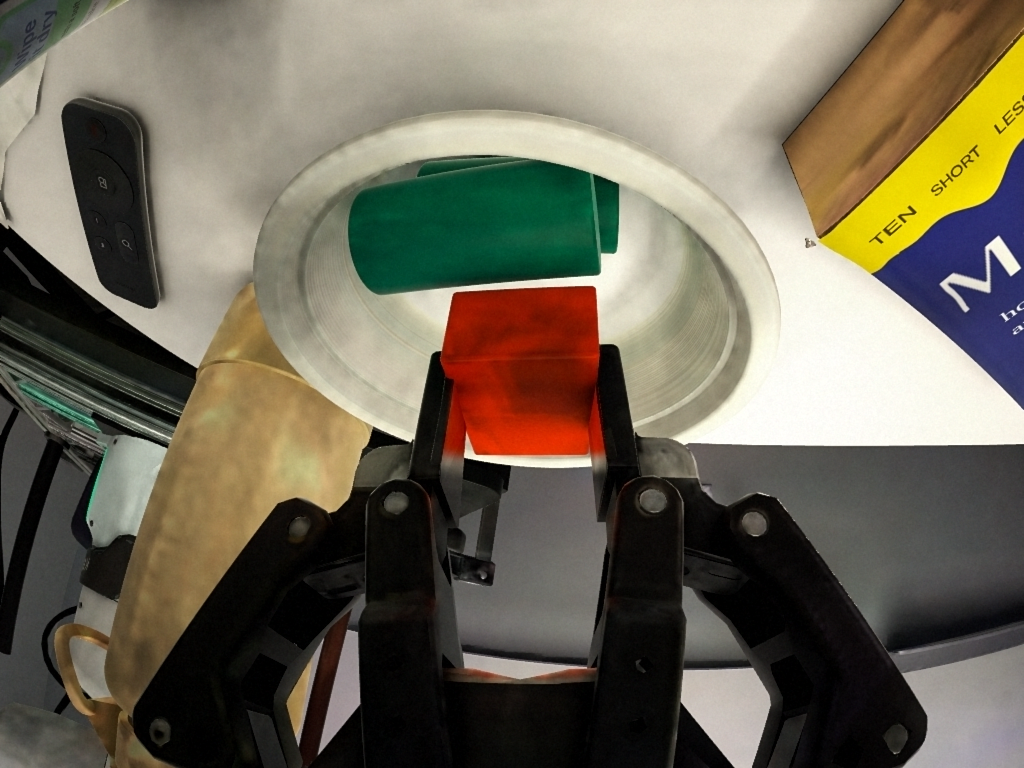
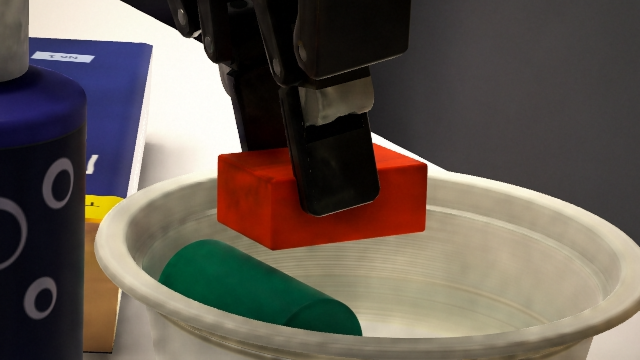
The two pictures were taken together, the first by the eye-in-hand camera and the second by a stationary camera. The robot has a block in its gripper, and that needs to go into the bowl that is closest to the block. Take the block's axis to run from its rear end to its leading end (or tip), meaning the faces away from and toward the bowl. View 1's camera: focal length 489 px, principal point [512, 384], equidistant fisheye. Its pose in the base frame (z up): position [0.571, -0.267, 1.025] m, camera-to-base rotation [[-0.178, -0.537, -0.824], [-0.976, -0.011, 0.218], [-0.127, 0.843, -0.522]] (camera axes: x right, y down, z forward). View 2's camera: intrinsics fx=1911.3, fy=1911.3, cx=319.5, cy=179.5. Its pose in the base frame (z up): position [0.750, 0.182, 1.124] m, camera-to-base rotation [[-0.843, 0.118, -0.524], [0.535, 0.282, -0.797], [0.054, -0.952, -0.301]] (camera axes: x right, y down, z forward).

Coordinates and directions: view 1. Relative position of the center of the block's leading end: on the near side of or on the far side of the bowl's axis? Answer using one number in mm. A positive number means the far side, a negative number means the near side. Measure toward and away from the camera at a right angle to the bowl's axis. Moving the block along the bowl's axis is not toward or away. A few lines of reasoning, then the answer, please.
View 1: leading end at [529, 349], bowl at [505, 364]
View 2: leading end at [320, 227], bowl at [373, 243]
Let g be the gap along the axis, d the offset away from view 1's camera, and s the offset to the right in view 1
s ≈ 6.0 mm
In view 1 it looks -5.0 mm out along the axis: 0.83 g + 0.55 d - 0.01 s = -5.0
In view 2 it looks -15.2 mm across the axis (right is positive): 0.94 d - 0.35 s = -15.2
Solving: g = 3.3 mm, d = -13.9 mm
Answer: -13.9
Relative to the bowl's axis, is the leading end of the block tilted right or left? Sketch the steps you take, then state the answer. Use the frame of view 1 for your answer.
Leading end at [529, 349]
20 mm back along its center line: [525, 416]
If it were straight, that would be at [520, 416]
The difference has a component of 5.1 px right
At about 4.11 px/mm, that's 5.1 / 4.11 = 1.2 mm
Its rear end leans asin(1.2 / 20) = 3° that way, so its leading end points left
Answer: left
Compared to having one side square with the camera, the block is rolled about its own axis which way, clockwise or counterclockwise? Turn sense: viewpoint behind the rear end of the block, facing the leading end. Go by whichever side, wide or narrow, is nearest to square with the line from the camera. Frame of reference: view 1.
counterclockwise
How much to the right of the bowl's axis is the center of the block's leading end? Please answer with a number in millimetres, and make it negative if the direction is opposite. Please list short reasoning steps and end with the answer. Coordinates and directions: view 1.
Leading end at [529, 349], bowl at [505, 364]
Gap along the axis ≈ 3.4 mm
Pushed straight in, it lands at [530, 339]
Its miss has a component of 21.3 px right
Scale that way ≈ 3.57 px/mm
Offset = 21.3 / 3.57 = 6.0 mm
Answer: 6.0
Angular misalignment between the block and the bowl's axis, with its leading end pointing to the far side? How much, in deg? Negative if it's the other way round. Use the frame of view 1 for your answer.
1
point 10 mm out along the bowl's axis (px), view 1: [500, 394]
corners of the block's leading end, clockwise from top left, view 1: [451, 286], [596, 284], [588, 398], [481, 397]
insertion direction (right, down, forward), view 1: [0.13, -0.84, 0.52]
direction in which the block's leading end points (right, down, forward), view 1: [0.06, -0.84, 0.53]
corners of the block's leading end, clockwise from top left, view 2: [216, 222], [369, 204], [425, 232], [267, 252]
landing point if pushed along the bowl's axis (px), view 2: [319, 238]
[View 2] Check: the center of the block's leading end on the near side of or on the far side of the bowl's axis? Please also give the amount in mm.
far side, 0.9 mm
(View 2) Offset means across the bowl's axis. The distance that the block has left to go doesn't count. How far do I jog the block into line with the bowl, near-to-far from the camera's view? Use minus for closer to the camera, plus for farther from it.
-0.9 mm
